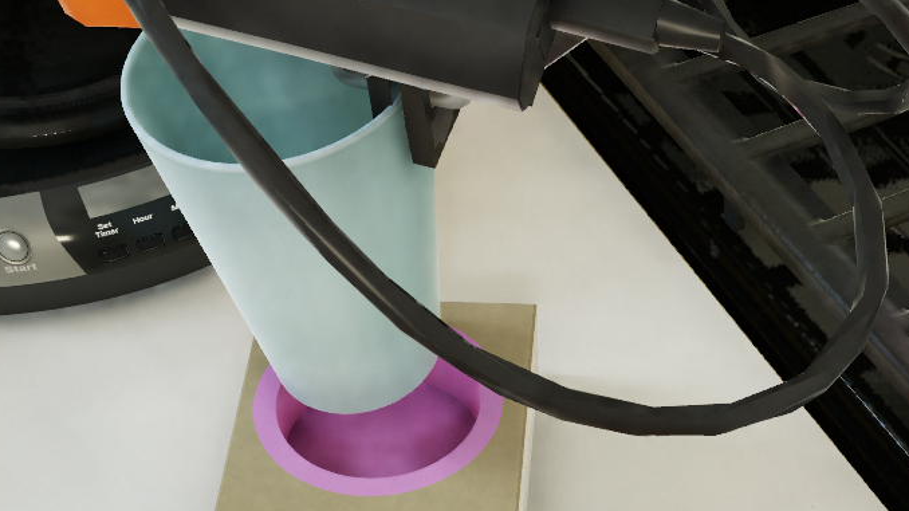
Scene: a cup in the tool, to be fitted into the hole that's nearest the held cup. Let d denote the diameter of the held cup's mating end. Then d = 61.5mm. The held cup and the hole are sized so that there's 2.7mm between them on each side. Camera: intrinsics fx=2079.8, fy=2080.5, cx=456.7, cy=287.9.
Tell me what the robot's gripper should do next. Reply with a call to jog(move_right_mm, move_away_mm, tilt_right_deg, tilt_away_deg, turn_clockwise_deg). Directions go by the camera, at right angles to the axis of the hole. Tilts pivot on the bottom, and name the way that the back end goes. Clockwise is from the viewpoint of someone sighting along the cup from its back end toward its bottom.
jog(4.5, -16.9, 7, 3, 0)
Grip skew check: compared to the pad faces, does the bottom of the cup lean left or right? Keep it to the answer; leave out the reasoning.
right
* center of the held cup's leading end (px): (359, 351)
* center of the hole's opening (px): (378, 400)
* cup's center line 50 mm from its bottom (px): (329, 247)
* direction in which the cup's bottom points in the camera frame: [0.15, 0.67, 0.73]
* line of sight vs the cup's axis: 42 degrees
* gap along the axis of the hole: 6.5 mm
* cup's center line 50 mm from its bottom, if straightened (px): (347, 239)
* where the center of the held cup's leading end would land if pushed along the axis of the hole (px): (360, 364)
